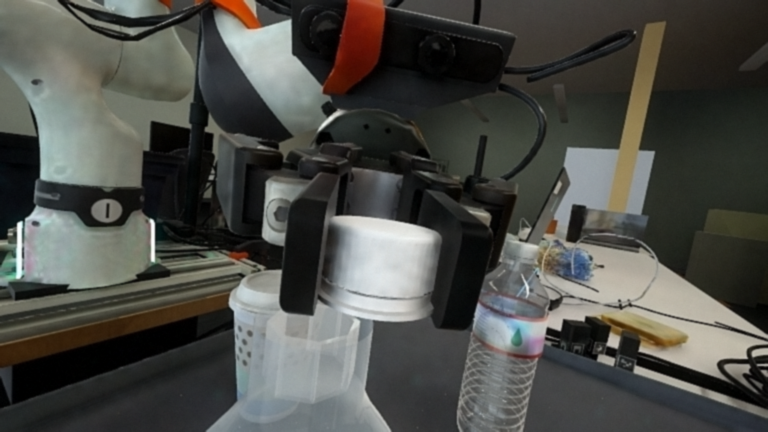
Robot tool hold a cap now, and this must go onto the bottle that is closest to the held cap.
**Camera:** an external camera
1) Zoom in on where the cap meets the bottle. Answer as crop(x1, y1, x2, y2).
crop(180, 32, 580, 432)
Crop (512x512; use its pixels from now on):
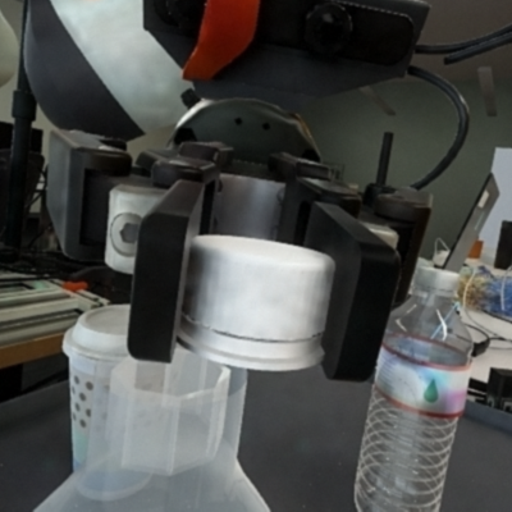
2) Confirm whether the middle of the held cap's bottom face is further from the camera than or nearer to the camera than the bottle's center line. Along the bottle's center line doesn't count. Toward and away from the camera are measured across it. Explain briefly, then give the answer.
Leading end at (249,338), bottle at (173,370)
Gap along the axis ≈ 8.9 mm
Pushed straight on, it lands at (242,386)
Its miss has a component of 9.6 px nearer to the camera
Scale that way ≈ 2.59 px/mm
Offset = 9.6 / 2.59 = 3.7 mm
Final answer: Nearer
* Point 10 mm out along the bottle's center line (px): (179,318)
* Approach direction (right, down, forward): [-0.13, 0.99, 0.10]
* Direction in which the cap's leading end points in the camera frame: [-0.15, 0.98, 0.09]
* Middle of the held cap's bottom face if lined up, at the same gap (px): (179,323)
